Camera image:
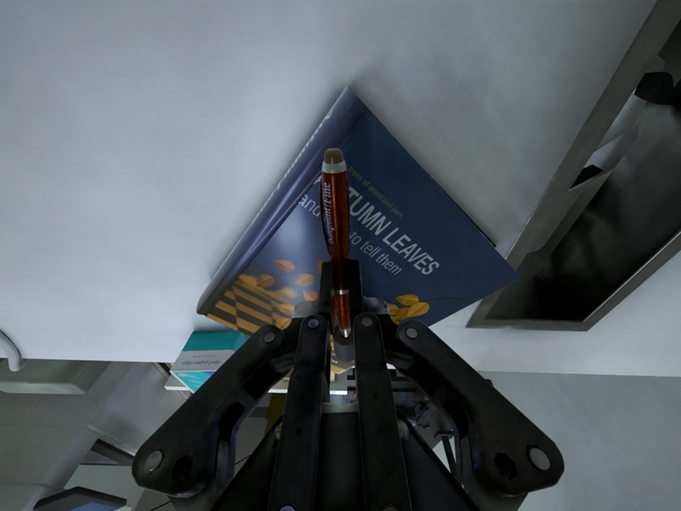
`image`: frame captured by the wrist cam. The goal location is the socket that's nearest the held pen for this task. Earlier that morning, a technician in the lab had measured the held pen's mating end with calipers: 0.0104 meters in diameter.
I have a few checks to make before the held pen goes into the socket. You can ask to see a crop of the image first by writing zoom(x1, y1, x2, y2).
zoom(290, 290, 390, 390)
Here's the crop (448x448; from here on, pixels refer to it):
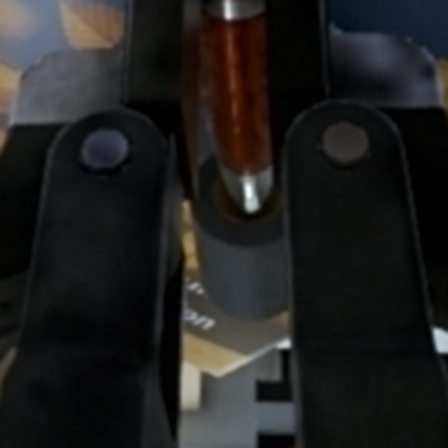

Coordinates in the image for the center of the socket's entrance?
(249, 191)

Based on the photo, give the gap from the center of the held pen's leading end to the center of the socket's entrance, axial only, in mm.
3

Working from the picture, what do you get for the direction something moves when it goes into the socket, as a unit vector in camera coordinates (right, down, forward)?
[0.06, 0.79, 0.61]

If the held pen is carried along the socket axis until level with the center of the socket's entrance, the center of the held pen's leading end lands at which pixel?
(251, 212)

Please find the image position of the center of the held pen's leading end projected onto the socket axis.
(248, 182)

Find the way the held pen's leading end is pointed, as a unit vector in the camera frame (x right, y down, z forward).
[0.06, 0.79, 0.61]

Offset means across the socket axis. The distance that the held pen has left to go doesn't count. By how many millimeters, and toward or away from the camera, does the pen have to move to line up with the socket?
4 mm away from the camera.

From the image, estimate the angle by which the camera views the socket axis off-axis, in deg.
34
